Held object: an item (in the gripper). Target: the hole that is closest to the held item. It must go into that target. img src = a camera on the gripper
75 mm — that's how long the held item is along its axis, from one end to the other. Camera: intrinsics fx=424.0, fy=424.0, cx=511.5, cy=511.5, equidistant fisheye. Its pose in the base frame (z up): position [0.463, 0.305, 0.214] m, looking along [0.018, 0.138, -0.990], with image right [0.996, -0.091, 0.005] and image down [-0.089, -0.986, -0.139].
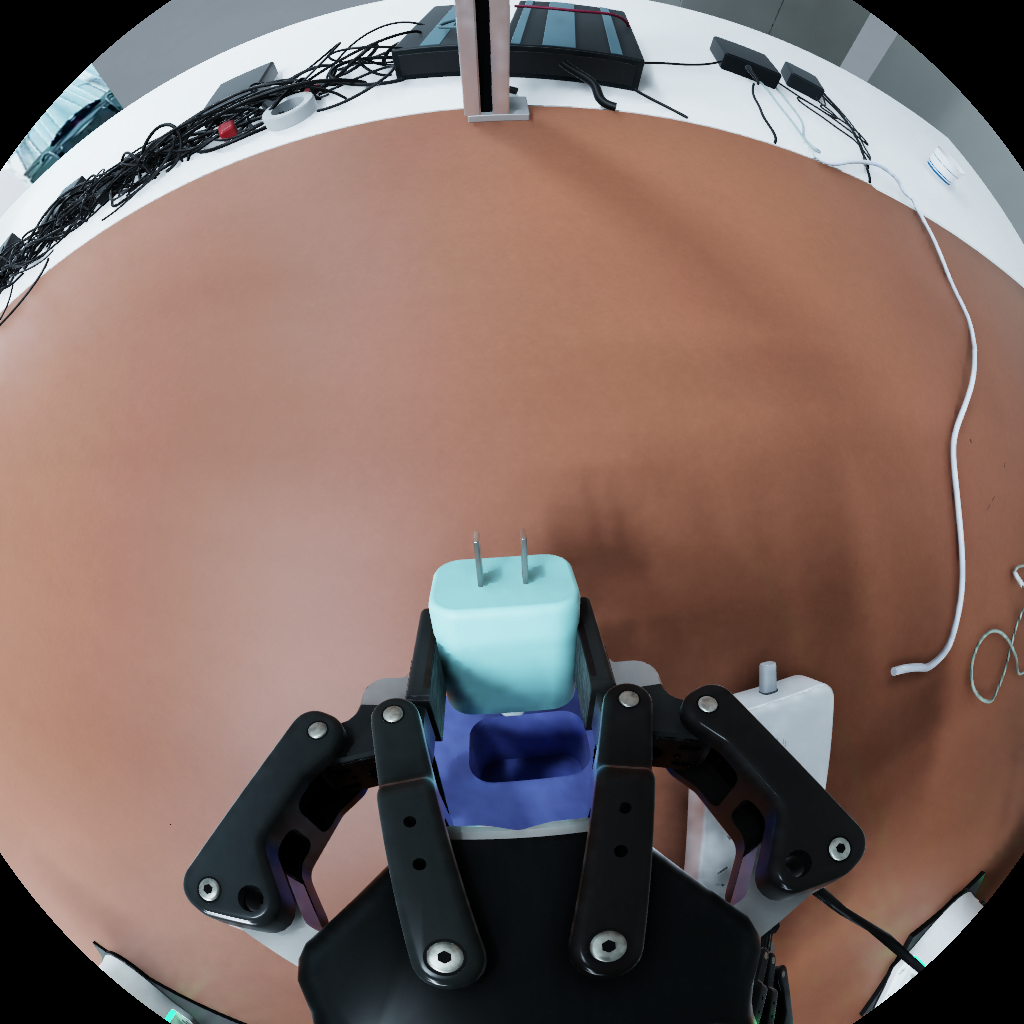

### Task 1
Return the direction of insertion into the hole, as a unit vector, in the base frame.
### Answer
[0.00, -0.84, -0.54]

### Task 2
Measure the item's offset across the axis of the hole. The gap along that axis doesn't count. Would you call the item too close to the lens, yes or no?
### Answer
No

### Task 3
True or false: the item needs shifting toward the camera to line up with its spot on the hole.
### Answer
True

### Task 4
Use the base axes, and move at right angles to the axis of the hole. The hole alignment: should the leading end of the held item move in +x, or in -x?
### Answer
+x

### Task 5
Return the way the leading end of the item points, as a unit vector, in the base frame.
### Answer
[-0.03, -0.85, -0.53]

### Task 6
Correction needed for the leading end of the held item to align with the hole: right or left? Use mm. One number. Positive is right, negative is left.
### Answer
4.4

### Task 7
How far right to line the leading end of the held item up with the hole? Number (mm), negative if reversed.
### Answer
4.4

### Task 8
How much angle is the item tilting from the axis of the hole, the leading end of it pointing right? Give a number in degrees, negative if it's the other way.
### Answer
-1

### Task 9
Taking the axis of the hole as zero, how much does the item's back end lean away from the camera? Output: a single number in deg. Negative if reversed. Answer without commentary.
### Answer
0
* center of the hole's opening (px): [528, 745]
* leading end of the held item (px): [512, 711]
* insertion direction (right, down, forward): [0.07, 0.91, 0.42]
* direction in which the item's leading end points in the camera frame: [0.05, 0.91, 0.41]

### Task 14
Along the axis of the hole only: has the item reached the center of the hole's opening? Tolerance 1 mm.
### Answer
no
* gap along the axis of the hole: 10.2 mm
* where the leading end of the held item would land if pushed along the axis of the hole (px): [514, 727]
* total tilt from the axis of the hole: 1 degree
